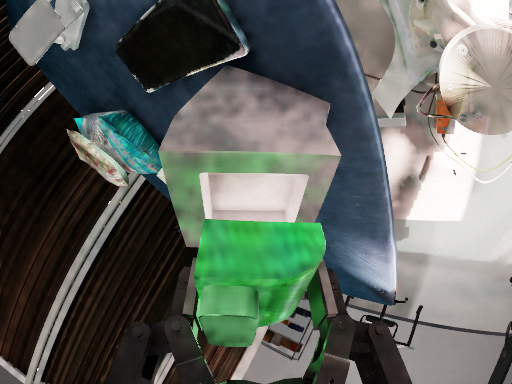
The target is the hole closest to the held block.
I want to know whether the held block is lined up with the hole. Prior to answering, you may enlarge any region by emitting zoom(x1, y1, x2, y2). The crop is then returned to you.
zoom(130, 94, 420, 384)
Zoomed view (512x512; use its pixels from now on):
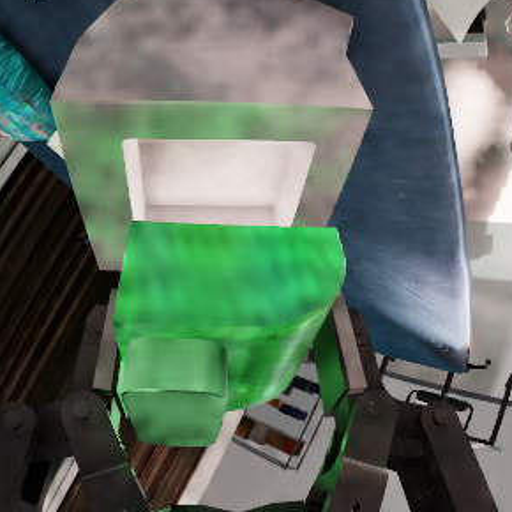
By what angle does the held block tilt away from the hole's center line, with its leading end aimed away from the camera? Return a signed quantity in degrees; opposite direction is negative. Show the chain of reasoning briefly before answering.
Leading end at (226, 288)
30 mm back along its center line: (229, 367)
If it were straight, that would be at (231, 371)
The difference has a component of 3.4 px towards the camera
At about 0.85 px/mm, that's 3.4 / 0.85 = 4.0 mm
Its rear end leans asin(4.0 / 30) = 8° that way, so its leading end points away from the camera
=> 8
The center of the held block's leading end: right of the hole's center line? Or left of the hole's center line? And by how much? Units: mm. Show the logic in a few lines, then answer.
Leading end at (226, 288), hole at (215, 207)
Gap along the axis ≈ 33.0 mm
Pushed straight in, it lands at (223, 213)
Its miss has a component of 7.5 px right
Scale that way ≈ 2.56 px/mm
Offset = 7.5 / 2.56 = 2.9 mm
=> 2.9 mm right
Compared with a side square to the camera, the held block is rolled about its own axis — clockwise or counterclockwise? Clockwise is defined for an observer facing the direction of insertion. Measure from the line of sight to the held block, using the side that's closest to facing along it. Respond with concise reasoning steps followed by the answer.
Across its leading end, its midline runs from (137, 284) to (312, 289)
Square to the camera, that would run from (139, 289) to (314, 284)
So it's rolled about 6° clockwise
=> clockwise
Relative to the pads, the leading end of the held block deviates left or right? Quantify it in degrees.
0 deg
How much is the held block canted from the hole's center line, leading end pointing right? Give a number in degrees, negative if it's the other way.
1
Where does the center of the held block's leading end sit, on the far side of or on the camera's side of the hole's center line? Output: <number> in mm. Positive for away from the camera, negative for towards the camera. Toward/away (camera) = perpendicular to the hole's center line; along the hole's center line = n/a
4.1
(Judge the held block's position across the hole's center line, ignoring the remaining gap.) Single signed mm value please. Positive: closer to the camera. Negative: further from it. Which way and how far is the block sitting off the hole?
-4.1
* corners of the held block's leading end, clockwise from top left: (129, 216), (338, 224), (293, 334), (144, 330)
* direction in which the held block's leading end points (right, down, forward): [-0.02, -0.63, 0.77]
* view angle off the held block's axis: 55 deg
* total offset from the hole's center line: 5.0 mm
